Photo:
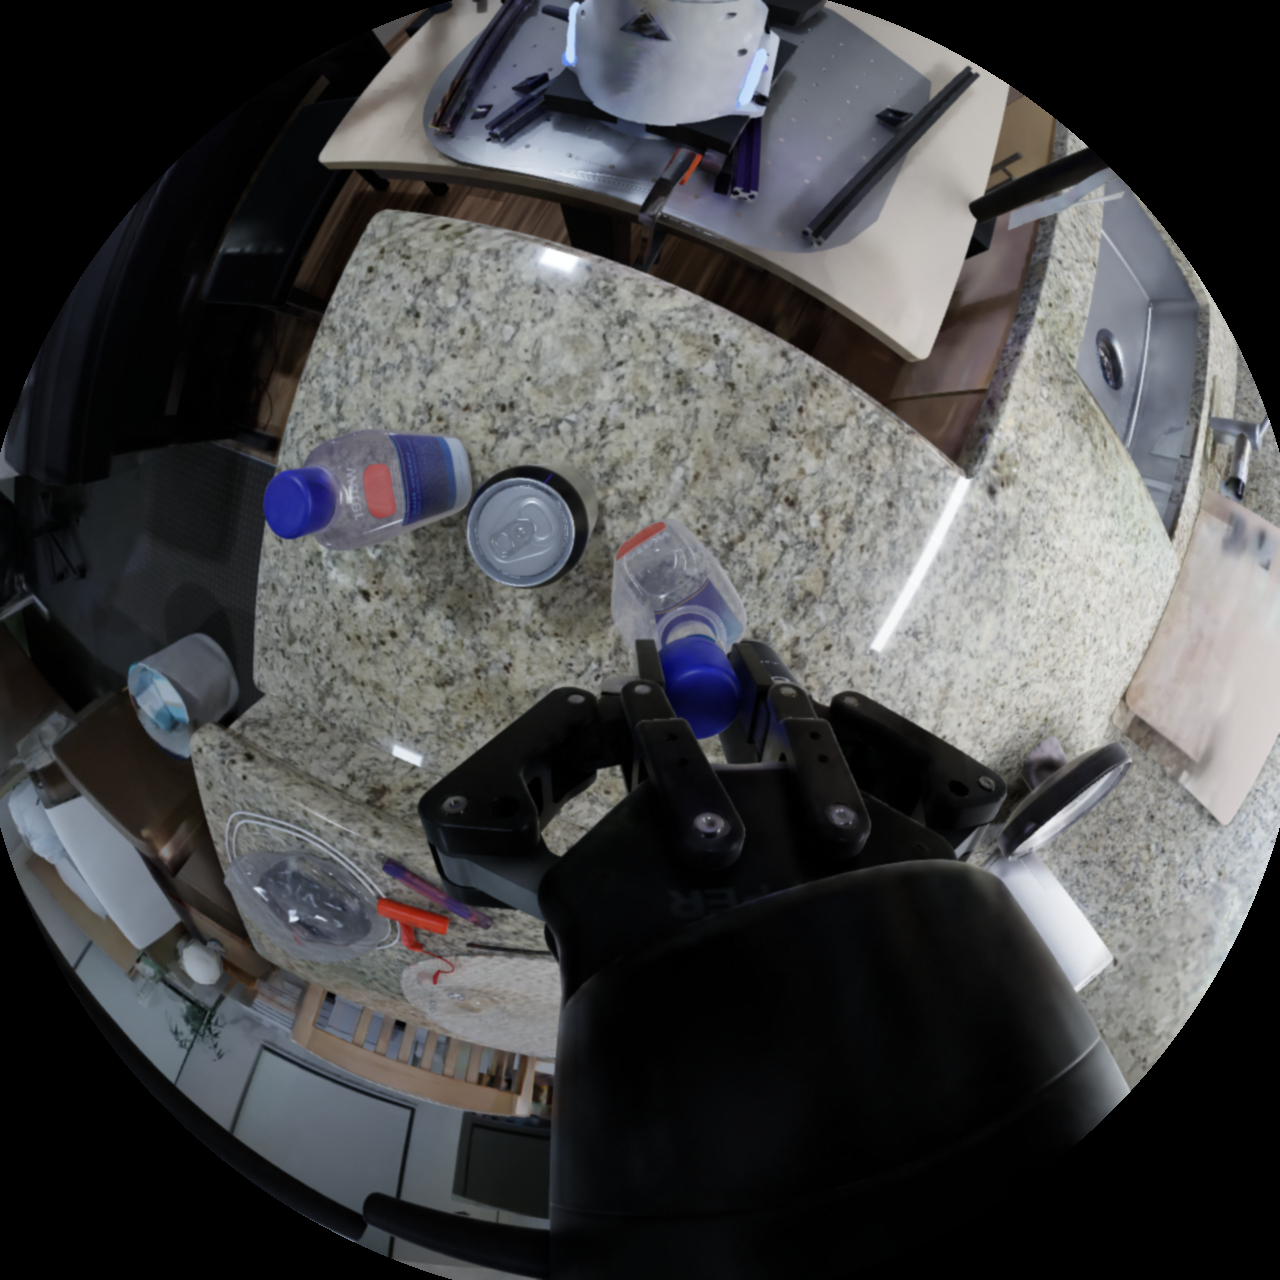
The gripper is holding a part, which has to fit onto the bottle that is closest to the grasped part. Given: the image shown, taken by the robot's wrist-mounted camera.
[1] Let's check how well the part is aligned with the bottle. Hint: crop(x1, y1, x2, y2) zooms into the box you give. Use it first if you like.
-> crop(610, 580, 760, 730)
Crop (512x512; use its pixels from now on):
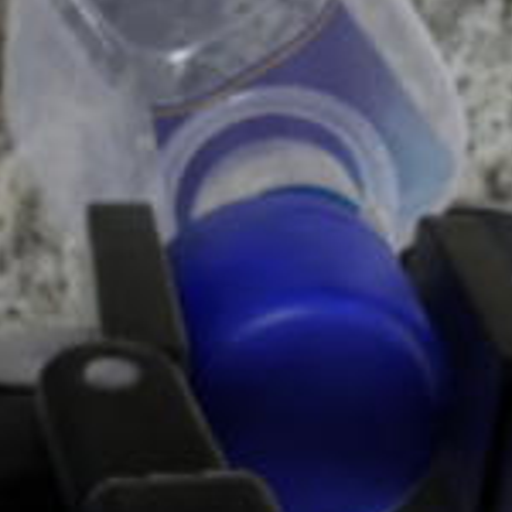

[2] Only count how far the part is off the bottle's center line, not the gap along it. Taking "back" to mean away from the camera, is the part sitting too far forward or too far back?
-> too far forward

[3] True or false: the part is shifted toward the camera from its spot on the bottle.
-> True
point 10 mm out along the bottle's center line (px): [307, 307]
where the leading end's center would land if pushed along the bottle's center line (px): [256, 268]
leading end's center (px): [271, 319]
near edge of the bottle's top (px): [263, 175]
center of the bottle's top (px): [294, 270]
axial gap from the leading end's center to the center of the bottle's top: 13.3 mm
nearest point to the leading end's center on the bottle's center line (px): [312, 320]
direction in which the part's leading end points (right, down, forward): [-0.06, -0.41, 0.91]

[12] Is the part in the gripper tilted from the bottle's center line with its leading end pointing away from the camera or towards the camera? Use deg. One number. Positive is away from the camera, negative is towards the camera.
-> -2.3
